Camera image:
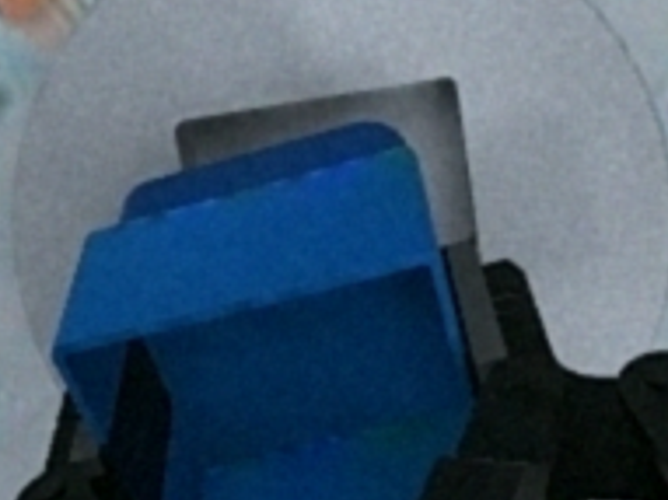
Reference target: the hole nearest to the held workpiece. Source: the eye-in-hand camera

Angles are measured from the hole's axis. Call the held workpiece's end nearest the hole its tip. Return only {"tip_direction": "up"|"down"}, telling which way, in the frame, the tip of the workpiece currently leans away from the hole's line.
{"tip_direction": "up"}
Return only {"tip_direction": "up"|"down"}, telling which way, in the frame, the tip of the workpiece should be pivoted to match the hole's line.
{"tip_direction": "down"}
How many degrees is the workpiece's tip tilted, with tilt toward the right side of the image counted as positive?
-6°
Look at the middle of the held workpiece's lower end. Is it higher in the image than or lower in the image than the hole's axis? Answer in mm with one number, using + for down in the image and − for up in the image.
5
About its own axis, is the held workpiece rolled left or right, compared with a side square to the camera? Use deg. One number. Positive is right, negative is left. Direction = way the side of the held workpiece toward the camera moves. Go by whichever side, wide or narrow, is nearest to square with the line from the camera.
-16
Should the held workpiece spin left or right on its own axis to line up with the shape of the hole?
Right
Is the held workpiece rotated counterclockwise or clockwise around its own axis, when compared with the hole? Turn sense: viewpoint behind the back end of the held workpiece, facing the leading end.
Counterclockwise
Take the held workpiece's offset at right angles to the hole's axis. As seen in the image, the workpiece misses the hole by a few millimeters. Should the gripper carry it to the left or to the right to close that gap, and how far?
To the right, 7 mm
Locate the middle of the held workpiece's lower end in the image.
[294, 273]
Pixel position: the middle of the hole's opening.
[334, 240]
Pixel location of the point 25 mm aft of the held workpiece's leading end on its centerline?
[296, 346]
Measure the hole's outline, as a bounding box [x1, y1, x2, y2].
[172, 74, 495, 393]
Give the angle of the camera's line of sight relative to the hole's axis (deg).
10
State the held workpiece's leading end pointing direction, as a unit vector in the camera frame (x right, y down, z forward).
[-0.02, -0.53, 0.85]
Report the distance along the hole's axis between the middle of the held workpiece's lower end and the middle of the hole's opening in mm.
Can't tell exactly when looking along the axis: probably 0 to 21 mm. A side view would help.
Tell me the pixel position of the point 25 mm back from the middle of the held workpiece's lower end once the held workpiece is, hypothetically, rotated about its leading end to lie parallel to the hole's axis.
[281, 299]
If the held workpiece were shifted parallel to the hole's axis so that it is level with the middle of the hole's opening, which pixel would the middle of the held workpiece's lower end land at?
[301, 261]
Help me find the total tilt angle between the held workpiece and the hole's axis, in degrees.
23
